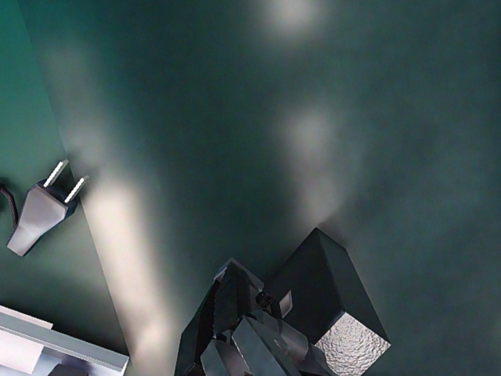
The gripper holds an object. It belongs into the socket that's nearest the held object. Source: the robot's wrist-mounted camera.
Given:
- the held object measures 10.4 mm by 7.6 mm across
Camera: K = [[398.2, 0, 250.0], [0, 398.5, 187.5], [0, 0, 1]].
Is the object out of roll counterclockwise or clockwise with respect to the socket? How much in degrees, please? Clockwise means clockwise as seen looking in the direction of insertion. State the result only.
clockwise, 18°
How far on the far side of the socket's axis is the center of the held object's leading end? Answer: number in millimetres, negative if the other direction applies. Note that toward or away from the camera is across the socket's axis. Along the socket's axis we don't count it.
-1.7
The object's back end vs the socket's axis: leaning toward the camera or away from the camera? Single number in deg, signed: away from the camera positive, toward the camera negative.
1
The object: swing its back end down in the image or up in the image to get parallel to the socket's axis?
down
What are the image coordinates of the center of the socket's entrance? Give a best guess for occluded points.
(278, 312)
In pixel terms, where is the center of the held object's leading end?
(256, 295)
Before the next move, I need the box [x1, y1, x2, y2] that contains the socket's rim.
[268, 293, 290, 331]
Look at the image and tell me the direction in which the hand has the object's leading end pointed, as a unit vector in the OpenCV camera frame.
[0.76, 0.64, 0.10]
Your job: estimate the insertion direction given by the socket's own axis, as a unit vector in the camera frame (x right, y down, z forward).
[0.80, 0.59, 0.13]
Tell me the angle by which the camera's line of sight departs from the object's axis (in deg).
74°
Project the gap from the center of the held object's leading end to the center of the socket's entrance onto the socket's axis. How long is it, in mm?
13.7 mm
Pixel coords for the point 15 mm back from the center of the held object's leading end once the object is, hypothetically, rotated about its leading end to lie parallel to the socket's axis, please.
(229, 276)
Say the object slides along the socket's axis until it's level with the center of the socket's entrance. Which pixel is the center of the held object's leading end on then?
(280, 312)
